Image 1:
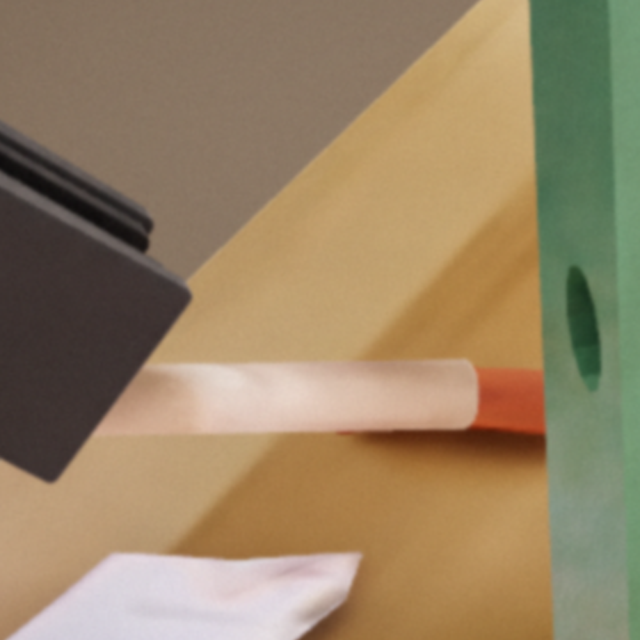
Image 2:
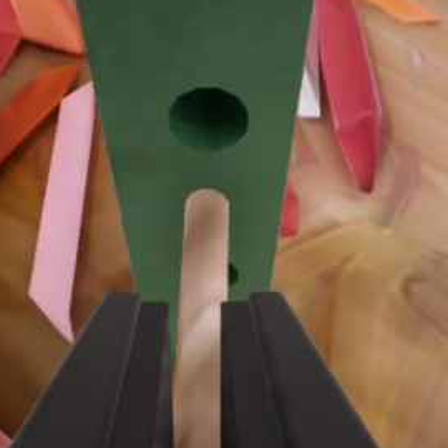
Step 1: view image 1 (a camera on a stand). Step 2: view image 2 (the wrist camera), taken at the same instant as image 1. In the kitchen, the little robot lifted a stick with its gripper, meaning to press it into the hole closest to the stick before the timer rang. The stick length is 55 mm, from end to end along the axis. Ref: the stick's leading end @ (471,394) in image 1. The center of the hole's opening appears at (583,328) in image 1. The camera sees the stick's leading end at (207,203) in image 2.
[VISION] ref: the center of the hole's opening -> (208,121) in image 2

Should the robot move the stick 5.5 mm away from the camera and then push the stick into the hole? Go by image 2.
Not yet. That move goes the wrong way. Swing the stick's back end 8.3 deg away from the camera, pivoting on its leading end. Shift the stick 5.5 mm toward the camera. Then guide it straight in.
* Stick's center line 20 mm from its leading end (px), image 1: (275,397)
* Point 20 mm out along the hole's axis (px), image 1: (388,358)
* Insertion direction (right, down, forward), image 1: [0.96, -0.16, 0.22]
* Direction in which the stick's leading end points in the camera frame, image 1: [0.96, -0.02, 0.27]
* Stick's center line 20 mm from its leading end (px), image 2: (203,300)
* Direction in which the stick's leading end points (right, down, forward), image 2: [0.00, -0.85, 0.53]
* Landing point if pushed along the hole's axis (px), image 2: (207,147)
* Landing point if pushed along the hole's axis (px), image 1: (584,376)
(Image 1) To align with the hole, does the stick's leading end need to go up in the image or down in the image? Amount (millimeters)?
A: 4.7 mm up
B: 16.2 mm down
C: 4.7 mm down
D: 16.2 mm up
A
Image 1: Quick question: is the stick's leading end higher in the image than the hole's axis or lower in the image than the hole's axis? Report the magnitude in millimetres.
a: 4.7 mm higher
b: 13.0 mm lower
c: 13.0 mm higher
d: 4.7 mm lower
d
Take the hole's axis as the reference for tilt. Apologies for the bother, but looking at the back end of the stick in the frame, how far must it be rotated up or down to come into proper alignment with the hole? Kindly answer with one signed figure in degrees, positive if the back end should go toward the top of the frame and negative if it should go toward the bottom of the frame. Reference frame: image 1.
-7.8°
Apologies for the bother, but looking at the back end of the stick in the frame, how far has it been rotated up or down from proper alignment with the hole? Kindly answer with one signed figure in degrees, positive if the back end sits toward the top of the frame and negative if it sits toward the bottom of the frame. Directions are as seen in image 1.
+7.8°
